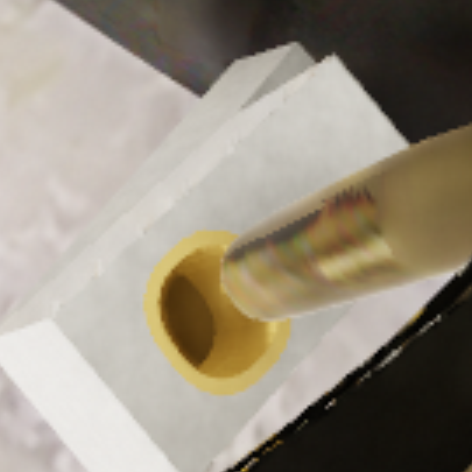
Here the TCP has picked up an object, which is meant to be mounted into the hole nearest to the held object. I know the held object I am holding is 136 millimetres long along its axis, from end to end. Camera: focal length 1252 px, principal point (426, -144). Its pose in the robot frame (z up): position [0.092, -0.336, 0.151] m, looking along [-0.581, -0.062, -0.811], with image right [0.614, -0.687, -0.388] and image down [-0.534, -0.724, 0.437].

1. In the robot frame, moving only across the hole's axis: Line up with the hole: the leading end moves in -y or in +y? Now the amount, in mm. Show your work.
Move down in the image ≈ 2.9 mm, along [-0.17, -0.83, 0.53]
Move away from the camera ≈ -5.1 mm, along [0.25, -0.56, -0.79]
y: 2.9 × -0.83 + -5.1 × -0.56 = 0.4 mm
Answer: 0.4 mm +y
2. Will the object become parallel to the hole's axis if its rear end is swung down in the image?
yes
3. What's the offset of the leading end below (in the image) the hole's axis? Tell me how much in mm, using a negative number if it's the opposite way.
-2.9
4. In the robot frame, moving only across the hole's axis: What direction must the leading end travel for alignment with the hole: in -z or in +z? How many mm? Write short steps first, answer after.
Move down in the image ≈ 2.9 mm, along [-0.17, -0.83, 0.53]
Move away from the camera ≈ -5.1 mm, along [0.25, -0.56, -0.79]
z: 2.9 × 0.53 + -5.1 × -0.79 = 5.6 mm
Answer: 5.6 mm +z
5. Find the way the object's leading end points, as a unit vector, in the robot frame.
[-0.97, 0.02, -0.23]
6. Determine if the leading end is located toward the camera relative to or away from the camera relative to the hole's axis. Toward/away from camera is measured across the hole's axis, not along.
away
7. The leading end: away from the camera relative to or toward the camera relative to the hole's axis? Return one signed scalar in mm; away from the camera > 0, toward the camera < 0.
5.1
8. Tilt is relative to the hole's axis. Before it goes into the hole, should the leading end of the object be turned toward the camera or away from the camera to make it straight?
away
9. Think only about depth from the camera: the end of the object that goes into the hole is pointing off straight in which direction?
Toward the camera
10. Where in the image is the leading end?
(255, 276)
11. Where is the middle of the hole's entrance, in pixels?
(219, 310)
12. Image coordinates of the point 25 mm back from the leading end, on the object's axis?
(343, 243)
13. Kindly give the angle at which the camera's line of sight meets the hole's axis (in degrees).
20
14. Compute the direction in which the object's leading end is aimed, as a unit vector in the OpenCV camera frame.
[-0.52, 0.41, 0.75]
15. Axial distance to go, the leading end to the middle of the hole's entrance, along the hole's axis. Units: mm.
1.8 mm
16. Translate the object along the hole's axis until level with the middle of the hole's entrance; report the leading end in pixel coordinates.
(250, 277)
